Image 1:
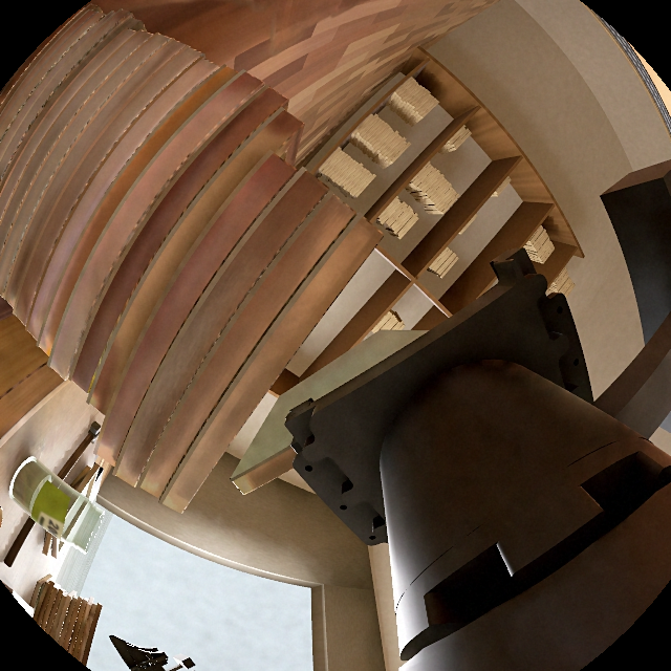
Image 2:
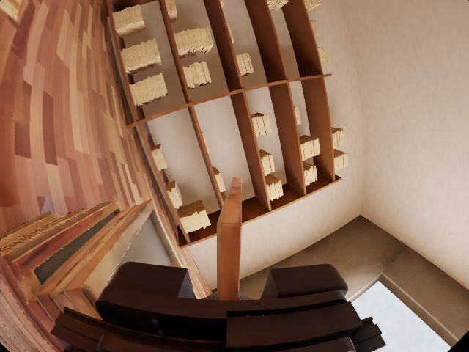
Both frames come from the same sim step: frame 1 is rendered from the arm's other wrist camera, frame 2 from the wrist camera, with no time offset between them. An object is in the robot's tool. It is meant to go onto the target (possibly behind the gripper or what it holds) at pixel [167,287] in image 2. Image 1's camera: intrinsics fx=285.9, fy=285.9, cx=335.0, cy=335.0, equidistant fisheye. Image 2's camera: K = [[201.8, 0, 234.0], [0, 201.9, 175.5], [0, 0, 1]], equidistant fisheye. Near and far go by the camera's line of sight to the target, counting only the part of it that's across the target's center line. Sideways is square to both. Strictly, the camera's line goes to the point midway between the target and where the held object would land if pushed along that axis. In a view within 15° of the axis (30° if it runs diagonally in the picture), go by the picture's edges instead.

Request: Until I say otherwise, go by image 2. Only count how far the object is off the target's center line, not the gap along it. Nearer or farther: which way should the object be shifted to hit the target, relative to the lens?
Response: Nearer

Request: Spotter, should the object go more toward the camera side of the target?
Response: Yes

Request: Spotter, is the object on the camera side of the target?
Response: No

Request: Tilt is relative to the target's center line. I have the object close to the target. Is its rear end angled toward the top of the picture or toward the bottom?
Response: Bottom

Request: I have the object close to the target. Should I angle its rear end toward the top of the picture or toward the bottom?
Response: Top

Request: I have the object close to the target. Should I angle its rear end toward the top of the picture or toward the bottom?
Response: Top

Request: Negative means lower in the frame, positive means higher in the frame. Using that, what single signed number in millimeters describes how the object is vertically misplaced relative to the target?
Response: +12.4 mm

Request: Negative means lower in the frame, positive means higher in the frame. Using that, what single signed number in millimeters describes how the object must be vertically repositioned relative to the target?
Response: -12.4 mm

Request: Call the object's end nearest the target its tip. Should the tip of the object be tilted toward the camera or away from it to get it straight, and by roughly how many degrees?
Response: Toward the camera, 3°
